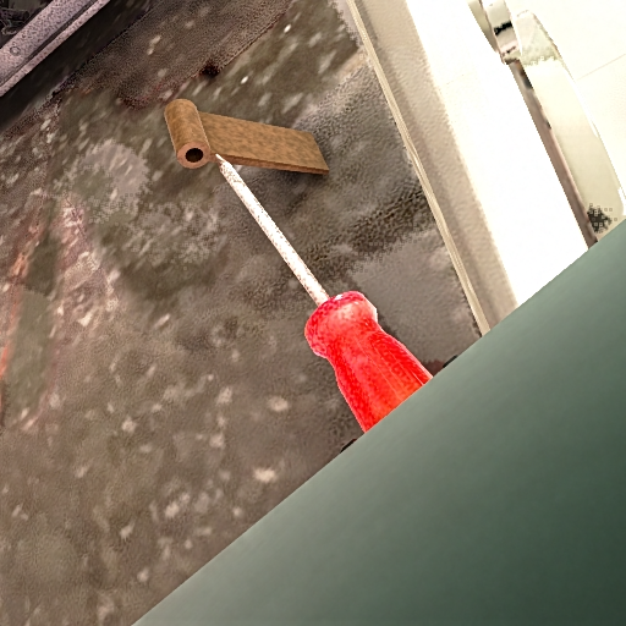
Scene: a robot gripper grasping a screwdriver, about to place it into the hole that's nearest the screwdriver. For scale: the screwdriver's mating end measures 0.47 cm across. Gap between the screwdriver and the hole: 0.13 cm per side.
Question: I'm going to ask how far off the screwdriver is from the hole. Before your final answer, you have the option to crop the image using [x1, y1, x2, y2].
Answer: [140, 110, 270, 240]
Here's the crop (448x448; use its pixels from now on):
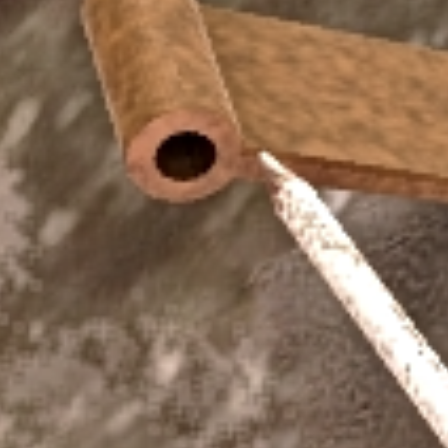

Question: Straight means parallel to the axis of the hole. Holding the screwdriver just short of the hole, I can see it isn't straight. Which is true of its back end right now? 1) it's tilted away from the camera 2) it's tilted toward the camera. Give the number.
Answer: 2

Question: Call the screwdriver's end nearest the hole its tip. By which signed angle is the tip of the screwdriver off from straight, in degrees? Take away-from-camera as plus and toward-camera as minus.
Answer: +3.1°

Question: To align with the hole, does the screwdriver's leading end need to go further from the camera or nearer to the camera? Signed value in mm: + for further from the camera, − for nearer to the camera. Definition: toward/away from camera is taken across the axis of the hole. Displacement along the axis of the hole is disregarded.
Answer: -2.1

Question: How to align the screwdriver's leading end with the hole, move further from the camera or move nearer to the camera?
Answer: Nearer

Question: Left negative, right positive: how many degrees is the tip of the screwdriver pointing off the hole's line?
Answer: -11.6°

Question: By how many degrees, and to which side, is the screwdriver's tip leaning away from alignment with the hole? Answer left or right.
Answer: 11.6 degrees, left

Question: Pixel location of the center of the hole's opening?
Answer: x=185, y=156

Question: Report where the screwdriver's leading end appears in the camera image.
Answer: x=262, y=157

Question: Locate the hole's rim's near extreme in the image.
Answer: x=177, y=133

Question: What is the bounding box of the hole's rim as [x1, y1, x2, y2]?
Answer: [153, 131, 217, 181]

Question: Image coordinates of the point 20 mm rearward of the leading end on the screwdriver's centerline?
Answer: x=336, y=259

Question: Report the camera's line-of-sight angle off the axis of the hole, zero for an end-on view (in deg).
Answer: 42.6

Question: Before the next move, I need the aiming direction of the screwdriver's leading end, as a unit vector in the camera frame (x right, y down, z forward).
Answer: [-0.50, -0.71, 0.51]

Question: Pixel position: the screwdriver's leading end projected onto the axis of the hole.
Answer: x=188, y=164

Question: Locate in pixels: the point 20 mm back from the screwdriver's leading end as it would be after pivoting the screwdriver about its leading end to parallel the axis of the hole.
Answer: x=304, y=278

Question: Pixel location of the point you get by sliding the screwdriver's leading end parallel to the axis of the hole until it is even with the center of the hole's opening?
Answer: x=259, y=149
